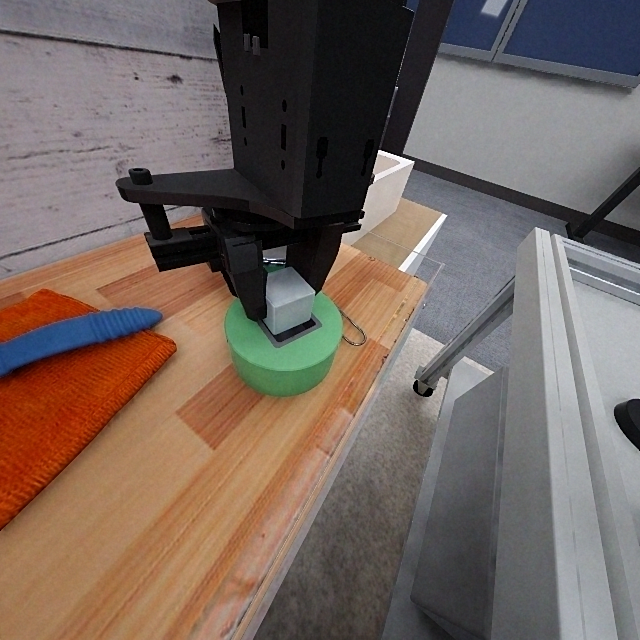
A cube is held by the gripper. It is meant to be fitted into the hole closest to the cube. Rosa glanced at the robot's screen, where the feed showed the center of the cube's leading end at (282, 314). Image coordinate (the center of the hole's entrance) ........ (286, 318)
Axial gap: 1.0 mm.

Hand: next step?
Move the cube 2.5 mm right and 2.3 mm closer to the camera. Then push it straight in.

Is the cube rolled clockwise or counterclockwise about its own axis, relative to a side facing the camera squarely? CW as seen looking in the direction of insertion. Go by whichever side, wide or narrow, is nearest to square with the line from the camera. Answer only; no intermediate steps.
Counterclockwise
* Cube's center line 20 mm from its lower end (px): (283, 288)
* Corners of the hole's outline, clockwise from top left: (255, 312), (293, 297), (317, 324), (278, 343)
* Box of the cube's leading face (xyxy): [252, 294, 311, 337]
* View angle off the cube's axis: 42°
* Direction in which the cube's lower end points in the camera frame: [-0.17, 0.65, 0.74]
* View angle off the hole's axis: 41°
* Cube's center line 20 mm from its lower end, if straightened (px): (283, 288)
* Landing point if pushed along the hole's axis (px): (282, 315)
